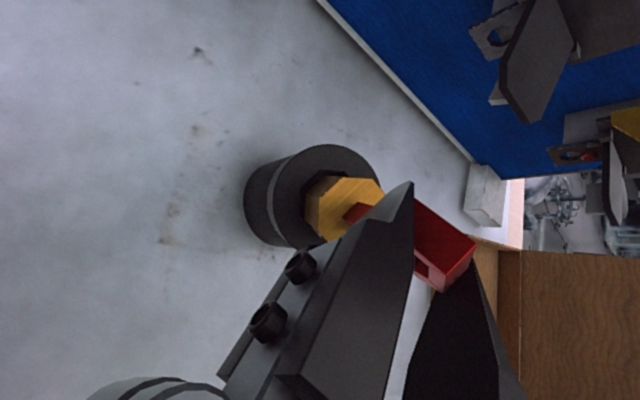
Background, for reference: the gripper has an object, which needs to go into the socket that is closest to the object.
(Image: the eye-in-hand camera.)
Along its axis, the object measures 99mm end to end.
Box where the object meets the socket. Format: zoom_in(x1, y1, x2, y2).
zoom_in(270, 0, 620, 350)
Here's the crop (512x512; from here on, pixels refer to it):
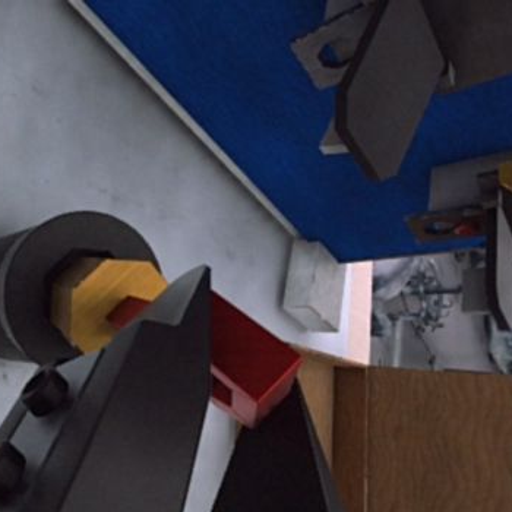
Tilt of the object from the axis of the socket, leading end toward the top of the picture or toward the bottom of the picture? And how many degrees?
4° up
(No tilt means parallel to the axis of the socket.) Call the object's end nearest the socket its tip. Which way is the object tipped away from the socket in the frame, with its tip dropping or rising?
rising
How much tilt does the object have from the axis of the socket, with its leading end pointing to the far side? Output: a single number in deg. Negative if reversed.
3
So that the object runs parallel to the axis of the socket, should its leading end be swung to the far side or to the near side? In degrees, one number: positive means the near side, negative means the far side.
3
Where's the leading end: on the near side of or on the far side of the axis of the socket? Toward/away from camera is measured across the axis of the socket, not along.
Far side
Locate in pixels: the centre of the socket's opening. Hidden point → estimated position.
(88, 295)
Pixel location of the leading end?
(95, 303)
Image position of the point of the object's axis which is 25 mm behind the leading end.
(118, 312)
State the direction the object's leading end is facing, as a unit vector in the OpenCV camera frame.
[-0.22, -0.09, 0.97]
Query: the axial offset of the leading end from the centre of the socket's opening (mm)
1.8
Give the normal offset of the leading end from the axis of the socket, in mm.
3.6
